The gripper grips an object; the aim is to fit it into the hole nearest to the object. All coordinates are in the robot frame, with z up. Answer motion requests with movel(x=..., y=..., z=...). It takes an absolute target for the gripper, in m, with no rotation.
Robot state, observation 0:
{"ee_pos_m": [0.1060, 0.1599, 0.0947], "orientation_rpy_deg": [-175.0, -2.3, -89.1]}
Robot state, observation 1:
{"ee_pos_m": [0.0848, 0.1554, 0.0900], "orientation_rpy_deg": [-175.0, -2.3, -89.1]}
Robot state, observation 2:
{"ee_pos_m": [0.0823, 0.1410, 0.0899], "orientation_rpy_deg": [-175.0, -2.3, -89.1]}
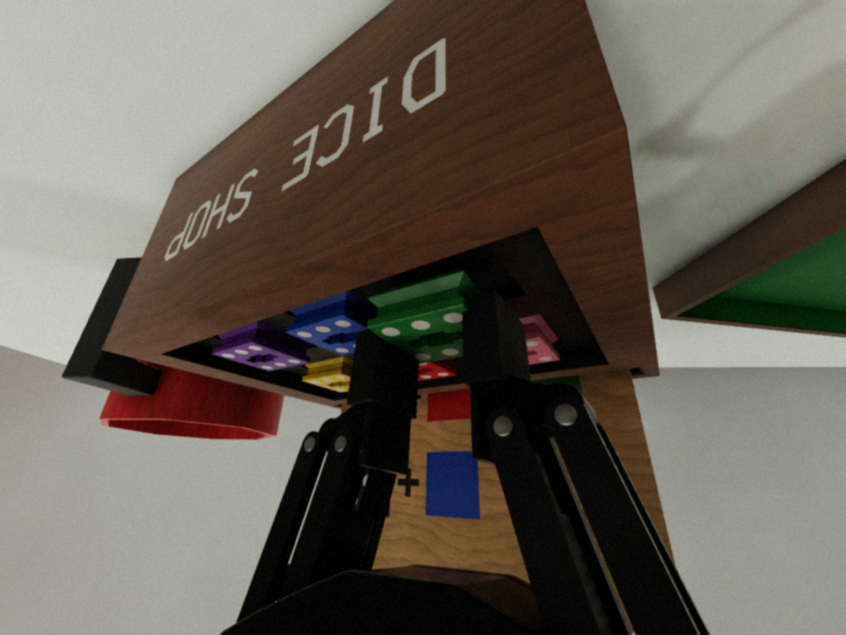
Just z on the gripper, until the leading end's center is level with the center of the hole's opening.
movel(x=0.0823, y=0.1410, z=0.0851)
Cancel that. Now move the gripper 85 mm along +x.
movel(x=0.1673, y=0.1410, z=0.0899)
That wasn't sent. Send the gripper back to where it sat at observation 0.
movel(x=0.1060, y=0.1599, z=0.0947)
